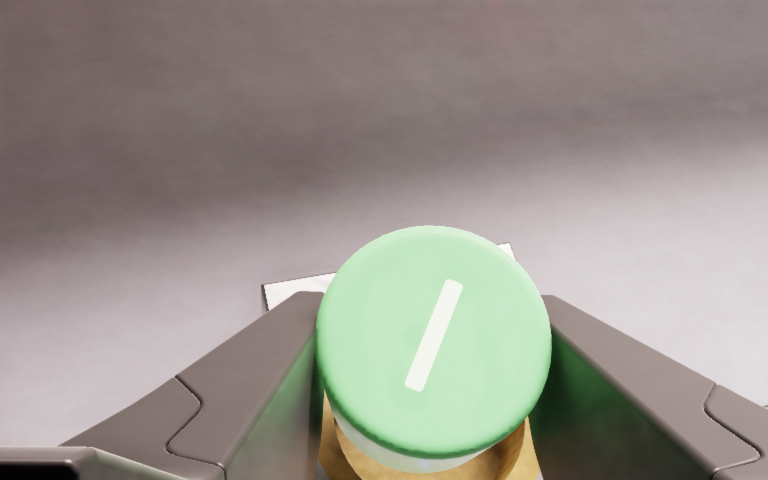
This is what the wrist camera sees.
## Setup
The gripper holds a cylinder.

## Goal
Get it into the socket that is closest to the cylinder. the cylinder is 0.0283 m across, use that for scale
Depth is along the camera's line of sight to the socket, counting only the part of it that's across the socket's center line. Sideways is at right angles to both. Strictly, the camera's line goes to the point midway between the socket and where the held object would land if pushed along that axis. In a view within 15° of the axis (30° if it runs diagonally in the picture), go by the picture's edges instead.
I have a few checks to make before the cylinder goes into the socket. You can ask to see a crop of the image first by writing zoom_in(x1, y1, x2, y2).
zoom_in(150, 90, 540, 480)
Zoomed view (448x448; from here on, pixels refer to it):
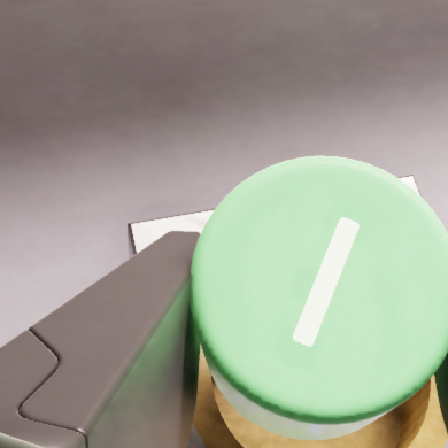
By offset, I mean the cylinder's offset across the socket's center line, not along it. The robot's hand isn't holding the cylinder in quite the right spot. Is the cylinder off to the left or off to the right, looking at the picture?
It's off to the left.
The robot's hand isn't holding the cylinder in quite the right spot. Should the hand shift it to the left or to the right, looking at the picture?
It should shift it to the right.
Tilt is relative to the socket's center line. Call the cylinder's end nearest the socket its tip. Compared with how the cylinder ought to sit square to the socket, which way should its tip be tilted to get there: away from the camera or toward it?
Toward it
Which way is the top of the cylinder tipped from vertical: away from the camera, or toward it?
toward
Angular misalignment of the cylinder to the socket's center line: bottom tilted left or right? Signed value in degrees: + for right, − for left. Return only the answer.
0
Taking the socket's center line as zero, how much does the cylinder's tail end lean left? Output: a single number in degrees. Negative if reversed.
0
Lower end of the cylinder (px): (309, 329)
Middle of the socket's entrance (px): (322, 369)
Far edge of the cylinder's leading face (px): (354, 237)
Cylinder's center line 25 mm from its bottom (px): (324, 287)
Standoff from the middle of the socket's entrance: 15 mm
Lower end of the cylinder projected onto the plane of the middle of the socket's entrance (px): (293, 366)
